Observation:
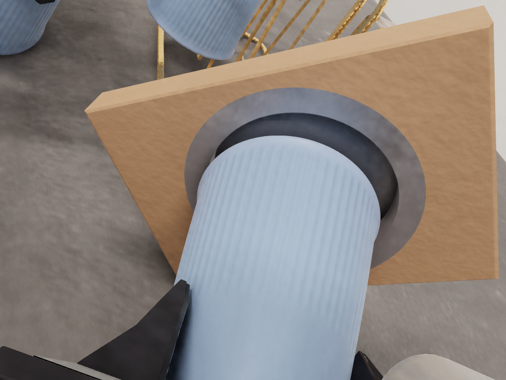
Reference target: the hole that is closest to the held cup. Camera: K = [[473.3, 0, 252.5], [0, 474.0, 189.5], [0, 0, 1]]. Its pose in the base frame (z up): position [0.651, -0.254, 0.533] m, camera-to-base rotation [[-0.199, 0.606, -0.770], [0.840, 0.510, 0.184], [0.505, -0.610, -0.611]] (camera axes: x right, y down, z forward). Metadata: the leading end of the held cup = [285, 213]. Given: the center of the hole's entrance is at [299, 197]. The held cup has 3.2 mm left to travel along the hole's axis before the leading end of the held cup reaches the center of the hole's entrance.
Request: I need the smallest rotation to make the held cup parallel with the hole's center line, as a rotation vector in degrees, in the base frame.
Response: [0, 1, 0]

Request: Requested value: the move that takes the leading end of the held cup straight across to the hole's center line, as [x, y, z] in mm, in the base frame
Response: [0.0, 0.5, 9.4]

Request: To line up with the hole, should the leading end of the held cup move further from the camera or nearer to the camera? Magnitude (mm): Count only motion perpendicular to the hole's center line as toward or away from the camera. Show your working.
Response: Leading end at [285, 213], hole at [299, 197]
Gap along the axis ≈ 3.2 mm
Pushed straight in, it lands at [286, 209]
Its miss has a component of 13.8 px further from the camera
Scale that way ≈ 1.66 px/mm
Offset = 13.8 / 1.66 = 8.3 mm
Final answer: 8.3 mm nearer

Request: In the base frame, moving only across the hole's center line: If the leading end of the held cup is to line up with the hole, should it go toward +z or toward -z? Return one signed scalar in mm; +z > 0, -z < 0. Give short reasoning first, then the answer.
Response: Move to the right ≈ 4.4 mm, along [0.00, 0.91, 0.42]
Move further from the camera ≈ -8.3 mm, along [0.00, 0.42, -0.91]
z: 4.4 × 0.42 + -8.3 × -0.91 = 9.4 mm
Final answer: 9.4

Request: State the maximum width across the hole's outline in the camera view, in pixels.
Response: 194

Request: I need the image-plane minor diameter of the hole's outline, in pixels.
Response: 150

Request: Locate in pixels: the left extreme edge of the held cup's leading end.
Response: [198, 194]

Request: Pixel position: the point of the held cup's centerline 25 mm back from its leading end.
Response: [277, 251]

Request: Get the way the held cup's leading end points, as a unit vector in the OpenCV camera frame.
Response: [0.20, -0.60, 0.78]

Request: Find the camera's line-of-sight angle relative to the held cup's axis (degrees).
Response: 41
